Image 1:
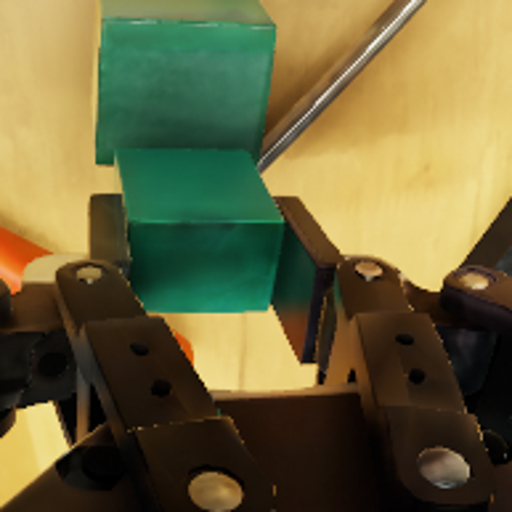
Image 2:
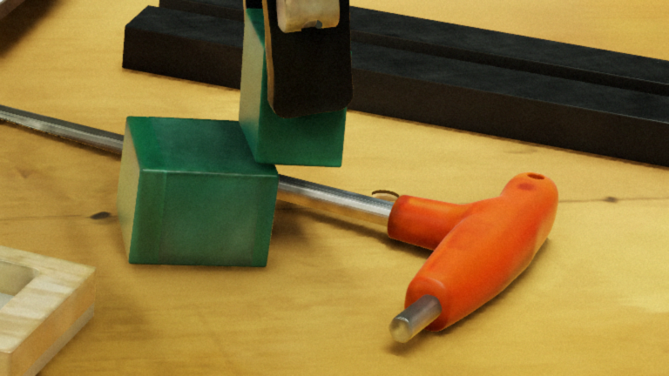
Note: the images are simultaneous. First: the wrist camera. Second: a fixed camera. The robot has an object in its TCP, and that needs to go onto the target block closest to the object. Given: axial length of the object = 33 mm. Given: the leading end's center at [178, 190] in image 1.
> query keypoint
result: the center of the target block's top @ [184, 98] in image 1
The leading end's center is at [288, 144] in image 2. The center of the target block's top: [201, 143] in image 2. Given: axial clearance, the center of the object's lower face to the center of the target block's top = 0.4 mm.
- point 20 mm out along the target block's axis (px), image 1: [196, 139]
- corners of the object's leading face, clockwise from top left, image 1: [114, 146], [248, 148], [236, 231], [110, 230]
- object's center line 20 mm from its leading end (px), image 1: [188, 238]
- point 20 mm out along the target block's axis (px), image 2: [208, 73]
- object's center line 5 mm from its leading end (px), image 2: [290, 127]
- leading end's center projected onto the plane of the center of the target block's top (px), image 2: [288, 146]
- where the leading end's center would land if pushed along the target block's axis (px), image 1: [178, 189]
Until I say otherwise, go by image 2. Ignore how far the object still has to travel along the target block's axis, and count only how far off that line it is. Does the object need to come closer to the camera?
Yes.
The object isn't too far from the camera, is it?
Yes, it is.
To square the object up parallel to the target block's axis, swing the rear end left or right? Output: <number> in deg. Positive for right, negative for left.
-1
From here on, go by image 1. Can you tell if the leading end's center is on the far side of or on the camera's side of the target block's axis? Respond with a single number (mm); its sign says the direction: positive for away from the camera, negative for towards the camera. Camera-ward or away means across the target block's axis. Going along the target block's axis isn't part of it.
23
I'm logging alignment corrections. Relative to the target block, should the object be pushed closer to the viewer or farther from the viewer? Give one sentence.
It should be pushed closer to the viewer.
